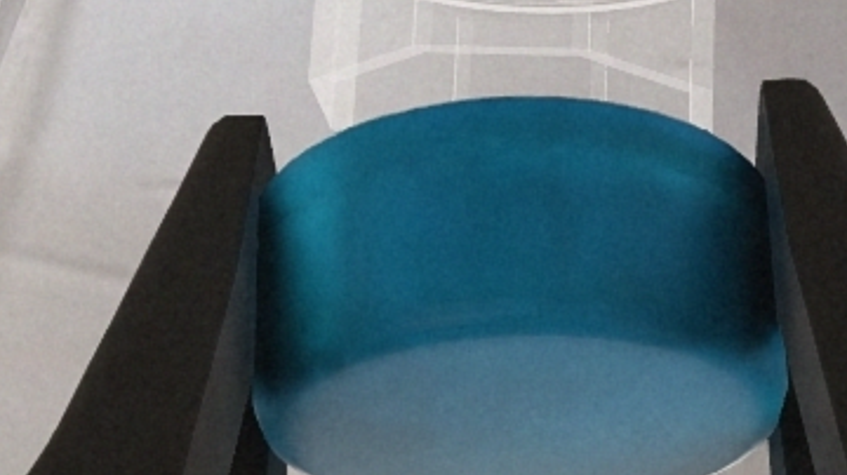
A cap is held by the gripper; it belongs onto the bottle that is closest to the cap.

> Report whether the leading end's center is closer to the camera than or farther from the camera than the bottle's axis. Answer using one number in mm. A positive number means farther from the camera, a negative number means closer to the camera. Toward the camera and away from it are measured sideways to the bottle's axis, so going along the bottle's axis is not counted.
0.1

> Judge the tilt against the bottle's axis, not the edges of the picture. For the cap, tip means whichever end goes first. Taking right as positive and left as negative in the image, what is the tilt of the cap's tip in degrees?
-5°

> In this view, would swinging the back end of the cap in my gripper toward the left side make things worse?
No

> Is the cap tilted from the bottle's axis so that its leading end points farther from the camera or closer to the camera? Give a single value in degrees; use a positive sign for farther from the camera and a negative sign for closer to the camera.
11

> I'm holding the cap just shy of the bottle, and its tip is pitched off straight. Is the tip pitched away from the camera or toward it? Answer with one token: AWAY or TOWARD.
AWAY
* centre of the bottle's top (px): (514, 111)
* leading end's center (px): (511, 217)
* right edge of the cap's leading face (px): (770, 212)
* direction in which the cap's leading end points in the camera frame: [-0.02, -0.84, 0.54]
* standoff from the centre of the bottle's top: 7.0 mm
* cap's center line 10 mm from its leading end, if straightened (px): (504, 374)
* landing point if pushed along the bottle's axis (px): (517, 112)
